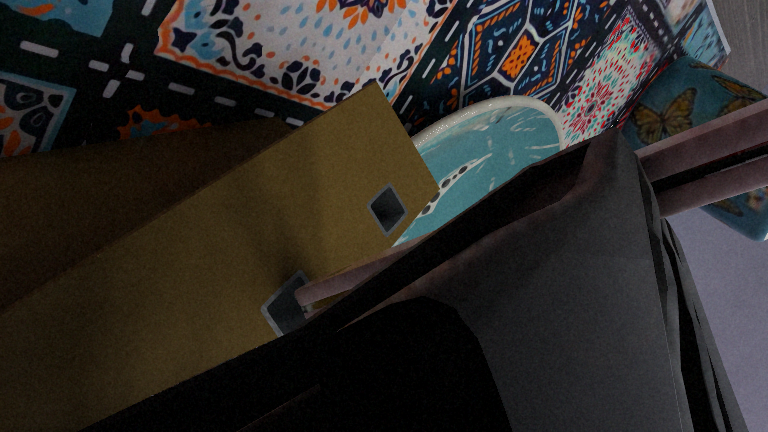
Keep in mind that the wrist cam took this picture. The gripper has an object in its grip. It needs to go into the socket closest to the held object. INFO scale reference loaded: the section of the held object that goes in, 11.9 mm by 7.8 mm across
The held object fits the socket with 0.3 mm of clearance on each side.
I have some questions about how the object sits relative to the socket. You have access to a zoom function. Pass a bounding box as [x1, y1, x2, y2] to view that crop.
[250, 250, 370, 370]
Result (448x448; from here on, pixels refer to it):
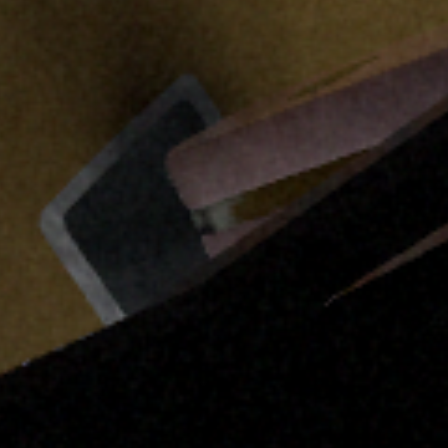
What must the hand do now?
Swing the object's rear end 8° away from the camera, pivoting on its leading end. Roll it 12° counterclockwise, as seen from its rear end. Shift the object 3.6 mm towards the camera. Then slide it straight in.
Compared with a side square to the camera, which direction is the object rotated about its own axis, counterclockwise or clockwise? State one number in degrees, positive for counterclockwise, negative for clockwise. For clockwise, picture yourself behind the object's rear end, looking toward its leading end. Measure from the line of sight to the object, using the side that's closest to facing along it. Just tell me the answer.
9
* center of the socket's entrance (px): (167, 216)
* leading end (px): (234, 192)
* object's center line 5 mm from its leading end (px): (291, 172)
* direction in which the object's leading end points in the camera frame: [-0.68, 0.31, 0.67]
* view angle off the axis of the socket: 45°
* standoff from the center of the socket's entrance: 1.8 mm
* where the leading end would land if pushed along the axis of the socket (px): (211, 201)
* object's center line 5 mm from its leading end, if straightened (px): (299, 168)
